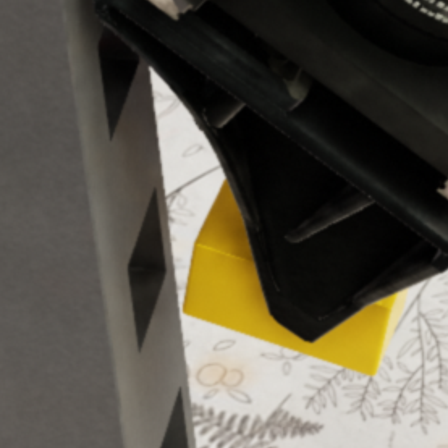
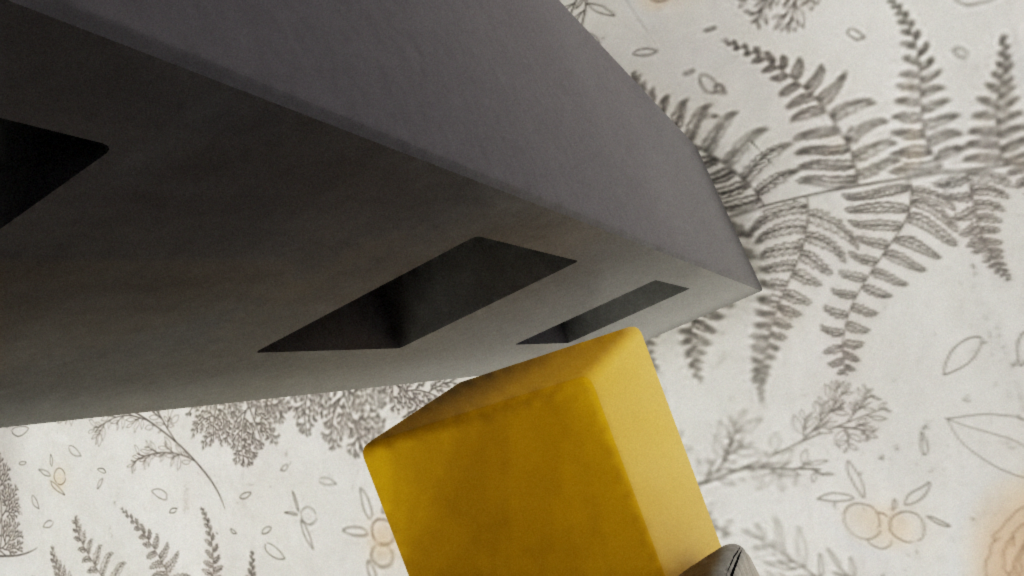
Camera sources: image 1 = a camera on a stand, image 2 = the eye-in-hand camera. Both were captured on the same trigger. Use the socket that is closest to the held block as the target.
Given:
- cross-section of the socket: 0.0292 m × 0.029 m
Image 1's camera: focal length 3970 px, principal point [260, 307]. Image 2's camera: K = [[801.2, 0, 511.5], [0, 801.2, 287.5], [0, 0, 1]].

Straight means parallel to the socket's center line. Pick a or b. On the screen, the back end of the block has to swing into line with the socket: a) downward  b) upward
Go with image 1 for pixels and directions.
b

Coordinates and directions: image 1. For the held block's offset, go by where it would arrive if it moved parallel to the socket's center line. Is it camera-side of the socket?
No.

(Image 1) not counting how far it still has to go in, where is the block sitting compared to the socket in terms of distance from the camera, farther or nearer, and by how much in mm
farther, 3.1 mm

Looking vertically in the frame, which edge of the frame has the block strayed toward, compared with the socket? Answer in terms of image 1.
The top edge

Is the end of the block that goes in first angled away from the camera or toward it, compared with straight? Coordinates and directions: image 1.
toward

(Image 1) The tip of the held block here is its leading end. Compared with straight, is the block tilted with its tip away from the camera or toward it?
It's tilted with its tip toward the camera.

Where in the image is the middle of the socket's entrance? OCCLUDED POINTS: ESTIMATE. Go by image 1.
[147, 269]

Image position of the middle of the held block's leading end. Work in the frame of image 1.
[203, 244]

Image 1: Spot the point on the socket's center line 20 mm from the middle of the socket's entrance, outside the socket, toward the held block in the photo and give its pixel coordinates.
[227, 277]

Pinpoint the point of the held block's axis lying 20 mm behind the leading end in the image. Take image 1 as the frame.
[281, 270]

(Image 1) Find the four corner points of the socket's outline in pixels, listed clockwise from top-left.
[155, 185], [166, 272], [139, 354], [127, 267]

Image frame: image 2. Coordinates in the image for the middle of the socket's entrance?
[430, 302]

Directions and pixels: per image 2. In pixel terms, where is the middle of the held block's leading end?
[509, 379]

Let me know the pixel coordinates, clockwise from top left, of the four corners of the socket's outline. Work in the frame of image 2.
[254, 352], [476, 235], [578, 261], [399, 348]

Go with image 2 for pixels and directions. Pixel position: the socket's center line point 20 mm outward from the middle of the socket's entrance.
[490, 465]

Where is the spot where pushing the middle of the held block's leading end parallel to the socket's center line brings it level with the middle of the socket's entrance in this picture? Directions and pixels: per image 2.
[470, 275]

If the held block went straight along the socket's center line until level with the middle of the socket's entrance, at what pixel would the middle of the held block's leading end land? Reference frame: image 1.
[153, 239]

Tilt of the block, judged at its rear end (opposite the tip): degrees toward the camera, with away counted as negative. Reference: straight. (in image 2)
-13°

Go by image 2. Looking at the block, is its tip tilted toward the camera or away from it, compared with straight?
toward
